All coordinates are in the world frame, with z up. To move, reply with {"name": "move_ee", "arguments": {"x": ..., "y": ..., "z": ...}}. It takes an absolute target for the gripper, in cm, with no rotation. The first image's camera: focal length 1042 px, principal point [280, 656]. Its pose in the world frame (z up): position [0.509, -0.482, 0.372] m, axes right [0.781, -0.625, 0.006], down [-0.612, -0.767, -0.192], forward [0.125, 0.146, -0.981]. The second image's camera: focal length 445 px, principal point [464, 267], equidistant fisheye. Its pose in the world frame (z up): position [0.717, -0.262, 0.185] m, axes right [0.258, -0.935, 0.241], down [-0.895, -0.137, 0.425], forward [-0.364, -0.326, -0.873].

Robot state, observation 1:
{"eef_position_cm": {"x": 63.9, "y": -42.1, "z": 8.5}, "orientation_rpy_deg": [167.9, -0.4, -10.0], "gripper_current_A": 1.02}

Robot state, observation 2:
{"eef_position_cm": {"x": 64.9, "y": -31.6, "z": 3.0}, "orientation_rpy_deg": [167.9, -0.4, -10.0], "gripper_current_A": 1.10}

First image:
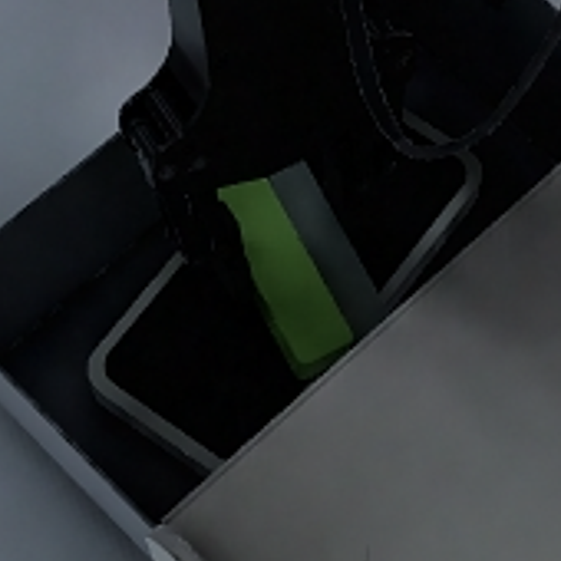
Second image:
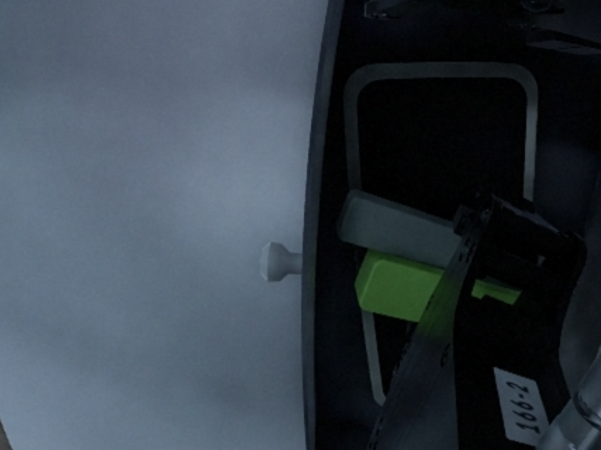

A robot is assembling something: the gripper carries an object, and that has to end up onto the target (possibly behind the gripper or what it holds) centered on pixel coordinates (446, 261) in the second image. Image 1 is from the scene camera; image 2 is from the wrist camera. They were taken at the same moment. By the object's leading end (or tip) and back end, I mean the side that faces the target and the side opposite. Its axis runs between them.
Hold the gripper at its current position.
{"name": "move_ee", "arguments": {"x": 64.9, "y": -31.6, "z": 3.0}}
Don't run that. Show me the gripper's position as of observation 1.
{"x": 63.9, "y": -42.1, "z": 8.5}
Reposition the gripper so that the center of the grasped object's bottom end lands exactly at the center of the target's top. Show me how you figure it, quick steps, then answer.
Now at {"x": 64.9, "y": -31.6, "z": 3.0}
Move by {"x": 0.0, "y": 0.1, "z": -0.7}
x: 64.9 + 0.0 = 64.9
y: -31.6 + 0.1 = -31.5
z: 3.0 - 0.7 = 2.3
Answer: {"name": "move_ee", "arguments": {"x": 64.9, "y": -31.5, "z": 2.3}}
